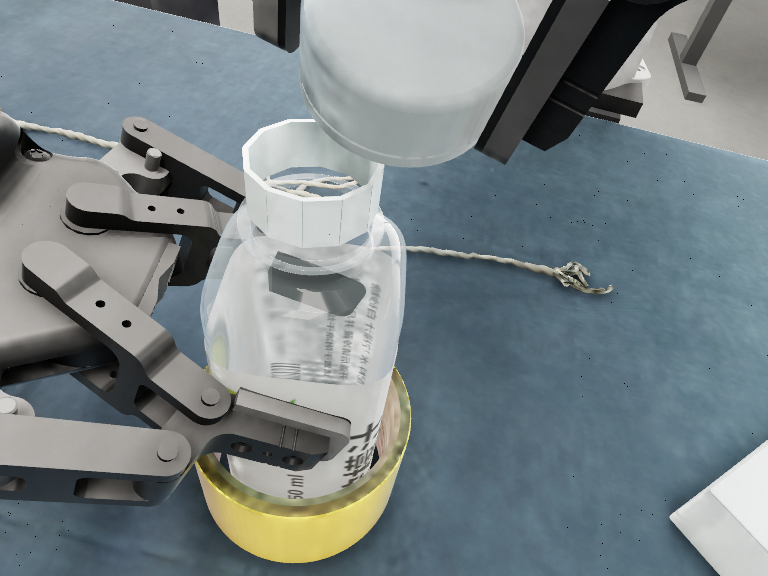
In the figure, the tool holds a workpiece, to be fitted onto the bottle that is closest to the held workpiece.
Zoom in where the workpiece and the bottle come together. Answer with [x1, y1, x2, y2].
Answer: [130, 0, 590, 460]
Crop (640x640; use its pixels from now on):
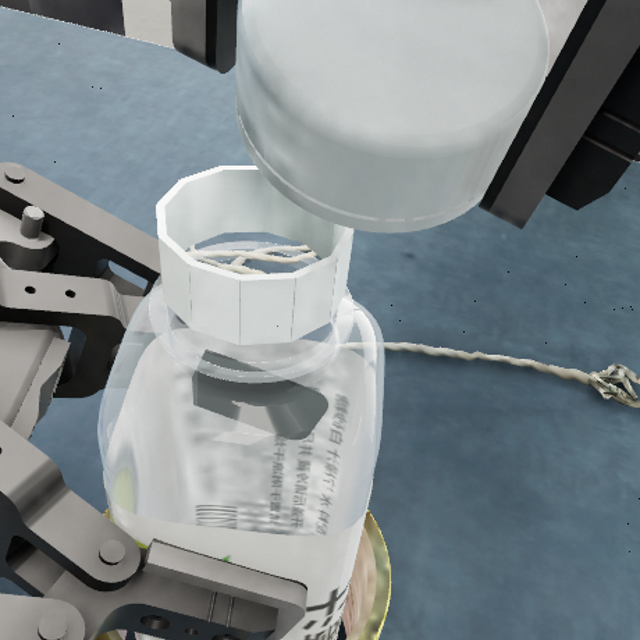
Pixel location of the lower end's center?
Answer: (375, 113)
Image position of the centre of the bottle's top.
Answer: (255, 217)
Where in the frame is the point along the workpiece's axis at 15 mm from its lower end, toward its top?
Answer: (394, 33)
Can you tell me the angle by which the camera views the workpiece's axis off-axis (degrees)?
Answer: 42°
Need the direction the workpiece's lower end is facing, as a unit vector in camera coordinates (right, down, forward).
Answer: [-0.14, 0.34, 0.93]
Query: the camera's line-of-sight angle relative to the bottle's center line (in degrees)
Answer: 55°
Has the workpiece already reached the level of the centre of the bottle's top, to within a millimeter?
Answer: no
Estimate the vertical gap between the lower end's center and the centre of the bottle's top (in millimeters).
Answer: 26 mm
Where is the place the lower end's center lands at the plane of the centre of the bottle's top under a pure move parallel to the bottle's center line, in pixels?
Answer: (353, 257)
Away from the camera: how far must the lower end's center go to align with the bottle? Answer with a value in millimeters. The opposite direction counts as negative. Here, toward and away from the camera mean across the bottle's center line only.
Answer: 8
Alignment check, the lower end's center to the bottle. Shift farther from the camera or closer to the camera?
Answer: farther
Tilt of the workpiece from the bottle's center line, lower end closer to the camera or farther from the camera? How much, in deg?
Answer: farther, 22°
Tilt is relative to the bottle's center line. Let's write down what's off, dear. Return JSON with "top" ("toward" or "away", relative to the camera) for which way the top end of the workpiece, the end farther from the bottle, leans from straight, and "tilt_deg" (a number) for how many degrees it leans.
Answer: {"top": "toward", "tilt_deg": 22}
